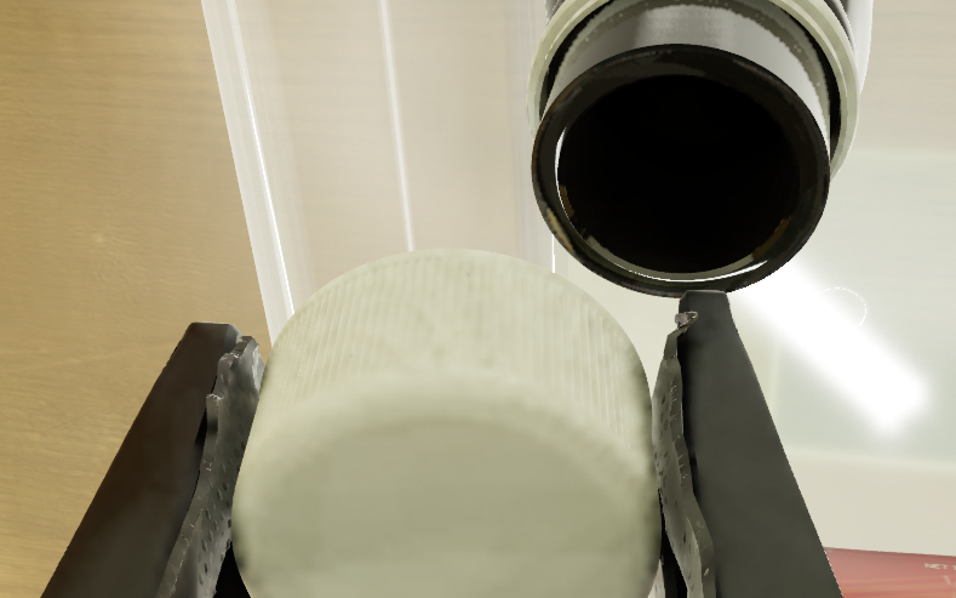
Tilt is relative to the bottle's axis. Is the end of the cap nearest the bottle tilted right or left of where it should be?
left
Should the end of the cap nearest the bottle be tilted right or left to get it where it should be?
right
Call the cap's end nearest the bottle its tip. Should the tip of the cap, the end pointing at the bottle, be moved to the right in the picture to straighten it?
Yes
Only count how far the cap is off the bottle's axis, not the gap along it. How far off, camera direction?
11.5 mm too far from the camera.
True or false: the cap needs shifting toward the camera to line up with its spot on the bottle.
True
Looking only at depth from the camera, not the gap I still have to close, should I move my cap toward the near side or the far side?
Toward the near side.
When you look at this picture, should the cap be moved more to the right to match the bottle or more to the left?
right
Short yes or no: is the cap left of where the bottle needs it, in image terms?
Yes
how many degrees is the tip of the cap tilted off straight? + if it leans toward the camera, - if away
-7.5°
